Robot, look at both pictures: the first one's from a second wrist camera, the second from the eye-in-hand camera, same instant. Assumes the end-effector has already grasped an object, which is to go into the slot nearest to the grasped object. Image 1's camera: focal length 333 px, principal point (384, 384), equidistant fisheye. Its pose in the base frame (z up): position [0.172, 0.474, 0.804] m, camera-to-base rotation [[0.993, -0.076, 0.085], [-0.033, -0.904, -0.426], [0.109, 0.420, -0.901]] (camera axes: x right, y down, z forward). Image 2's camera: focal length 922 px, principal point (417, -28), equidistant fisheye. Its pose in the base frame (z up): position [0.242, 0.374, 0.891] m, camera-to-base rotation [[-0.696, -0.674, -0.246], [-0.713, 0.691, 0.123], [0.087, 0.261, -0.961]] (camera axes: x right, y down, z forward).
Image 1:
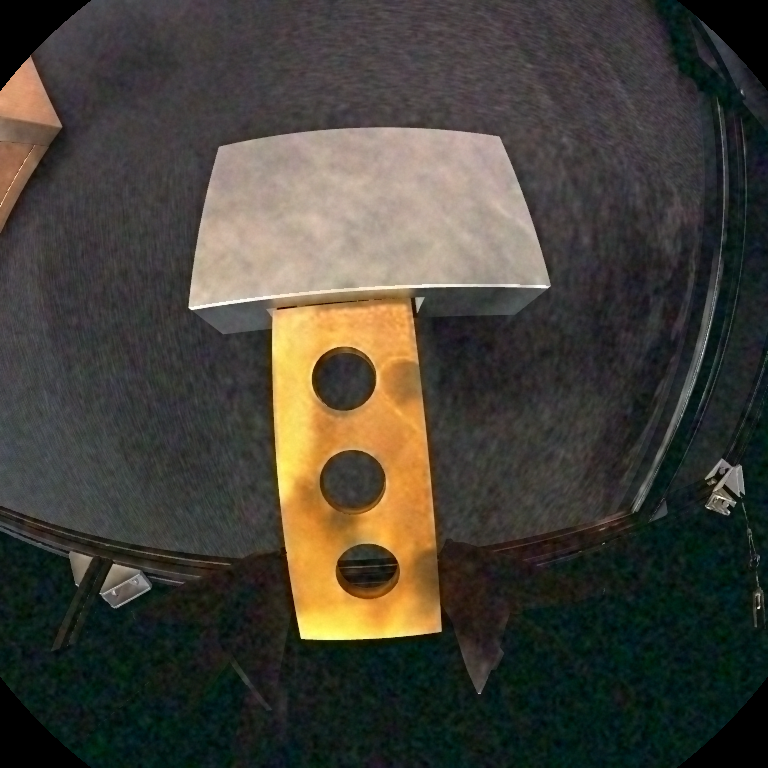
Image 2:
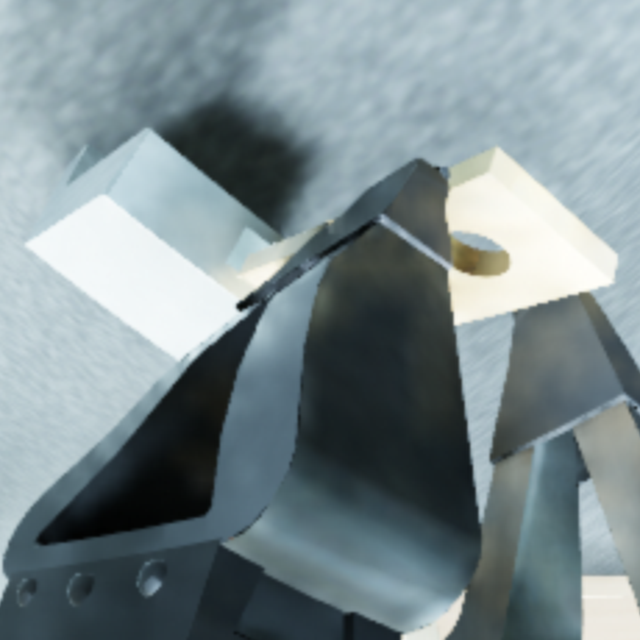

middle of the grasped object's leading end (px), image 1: (341, 306)
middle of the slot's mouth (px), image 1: (345, 309)
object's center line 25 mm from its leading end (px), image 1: (349, 427)
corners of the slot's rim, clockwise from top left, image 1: (265, 309), (424, 297), (417, 312), (276, 323)
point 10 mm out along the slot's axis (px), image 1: (348, 354)
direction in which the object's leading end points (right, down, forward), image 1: [-0.08, -0.99, 0.14]
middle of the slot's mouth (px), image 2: (297, 290)
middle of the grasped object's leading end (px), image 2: (295, 304)
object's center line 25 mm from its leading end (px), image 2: (370, 281)
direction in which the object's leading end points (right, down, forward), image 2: [-0.65, 0.43, 0.63]
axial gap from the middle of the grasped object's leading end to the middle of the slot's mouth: 0 mm
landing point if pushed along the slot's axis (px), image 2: (294, 304)
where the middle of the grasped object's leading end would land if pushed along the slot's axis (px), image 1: (341, 305)
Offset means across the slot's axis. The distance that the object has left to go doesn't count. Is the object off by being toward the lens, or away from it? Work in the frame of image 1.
Toward the lens, 3 mm.
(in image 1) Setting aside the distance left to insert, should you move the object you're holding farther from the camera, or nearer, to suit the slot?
Farther
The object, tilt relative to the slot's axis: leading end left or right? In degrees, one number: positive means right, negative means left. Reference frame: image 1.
0
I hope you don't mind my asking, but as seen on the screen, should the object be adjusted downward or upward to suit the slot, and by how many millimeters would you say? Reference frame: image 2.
Upward, 2 mm
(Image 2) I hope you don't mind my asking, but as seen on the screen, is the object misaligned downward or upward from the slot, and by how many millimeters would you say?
Downward, 2 mm
